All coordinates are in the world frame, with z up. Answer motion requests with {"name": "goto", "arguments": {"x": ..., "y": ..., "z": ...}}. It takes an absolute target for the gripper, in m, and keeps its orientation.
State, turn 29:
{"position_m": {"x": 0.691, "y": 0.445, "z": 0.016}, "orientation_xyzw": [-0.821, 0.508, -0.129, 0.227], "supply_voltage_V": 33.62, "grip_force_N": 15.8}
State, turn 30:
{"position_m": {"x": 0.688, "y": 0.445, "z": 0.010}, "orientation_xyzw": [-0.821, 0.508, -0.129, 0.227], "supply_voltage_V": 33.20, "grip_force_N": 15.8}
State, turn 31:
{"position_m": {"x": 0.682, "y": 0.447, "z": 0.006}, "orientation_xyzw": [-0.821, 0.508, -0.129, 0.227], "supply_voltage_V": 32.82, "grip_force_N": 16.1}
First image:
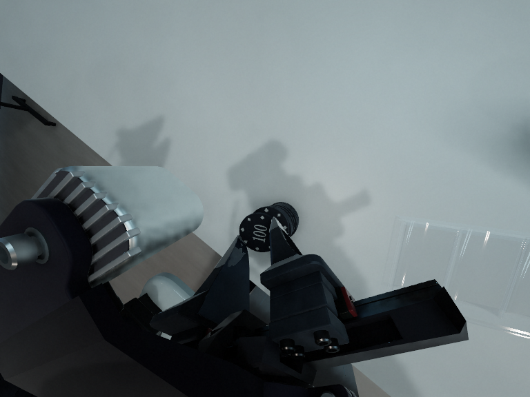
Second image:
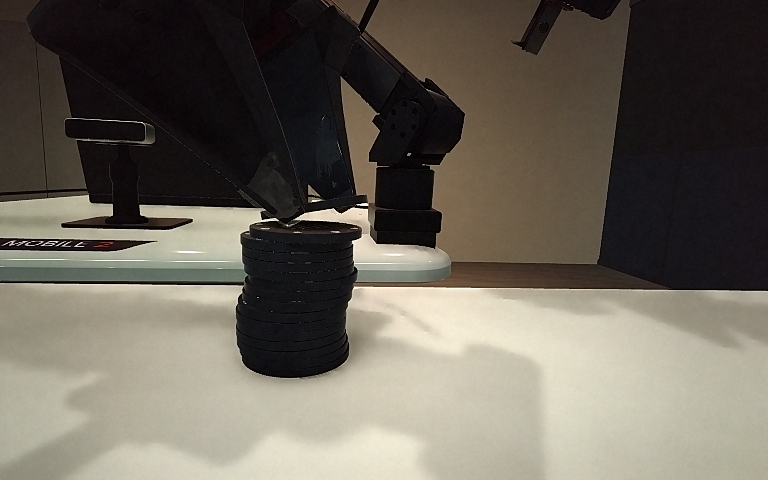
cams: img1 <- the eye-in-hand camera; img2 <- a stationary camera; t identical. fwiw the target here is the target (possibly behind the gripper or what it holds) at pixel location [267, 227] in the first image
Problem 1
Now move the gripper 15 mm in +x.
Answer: {"name": "goto", "arguments": {"x": 0.697, "y": 0.447, "z": 0.006}}
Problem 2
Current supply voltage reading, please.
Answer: 32.82 V
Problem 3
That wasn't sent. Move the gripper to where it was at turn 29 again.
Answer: {"name": "goto", "arguments": {"x": 0.691, "y": 0.445, "z": 0.016}}
